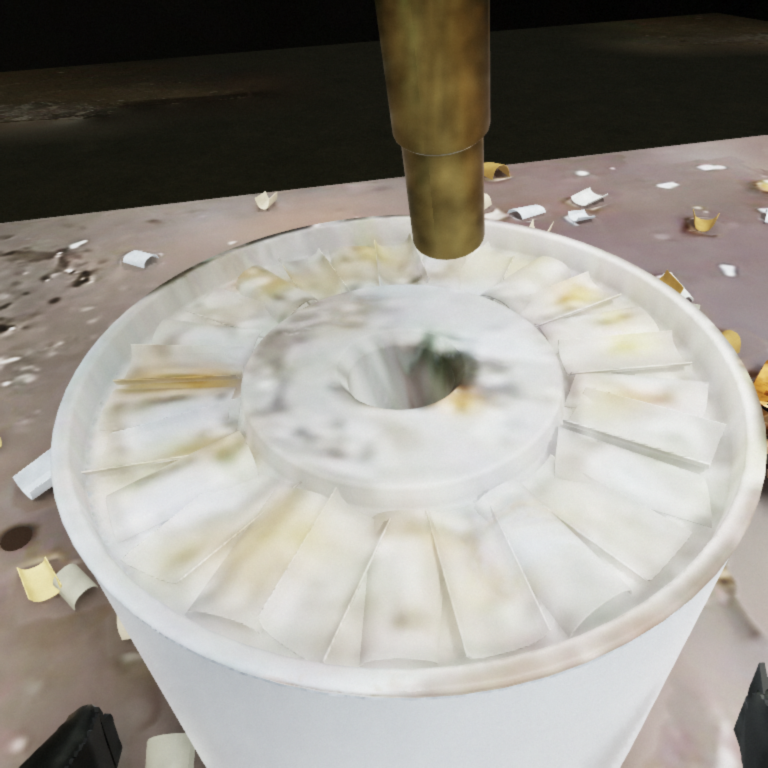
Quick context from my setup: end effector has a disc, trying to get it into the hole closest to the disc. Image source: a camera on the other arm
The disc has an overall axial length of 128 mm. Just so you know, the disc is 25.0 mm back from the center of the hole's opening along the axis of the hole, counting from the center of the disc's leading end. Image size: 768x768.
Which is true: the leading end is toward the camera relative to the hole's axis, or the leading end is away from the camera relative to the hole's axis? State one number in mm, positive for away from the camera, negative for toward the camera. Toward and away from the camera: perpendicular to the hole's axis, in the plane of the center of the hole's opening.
+6.9

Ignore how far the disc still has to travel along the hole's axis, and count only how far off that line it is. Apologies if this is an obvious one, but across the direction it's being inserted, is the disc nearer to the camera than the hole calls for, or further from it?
further

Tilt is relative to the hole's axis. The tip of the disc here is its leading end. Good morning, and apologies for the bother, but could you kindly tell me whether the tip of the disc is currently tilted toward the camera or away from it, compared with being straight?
Away

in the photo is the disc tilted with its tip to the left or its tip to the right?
right

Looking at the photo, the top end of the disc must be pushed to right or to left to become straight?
right
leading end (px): (448, 236)
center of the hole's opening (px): (400, 366)
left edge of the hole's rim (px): (338, 366)
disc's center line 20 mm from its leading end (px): (441, 138)
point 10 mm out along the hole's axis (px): (399, 325)
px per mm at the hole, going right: 4.9
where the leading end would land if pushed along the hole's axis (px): (445, 345)
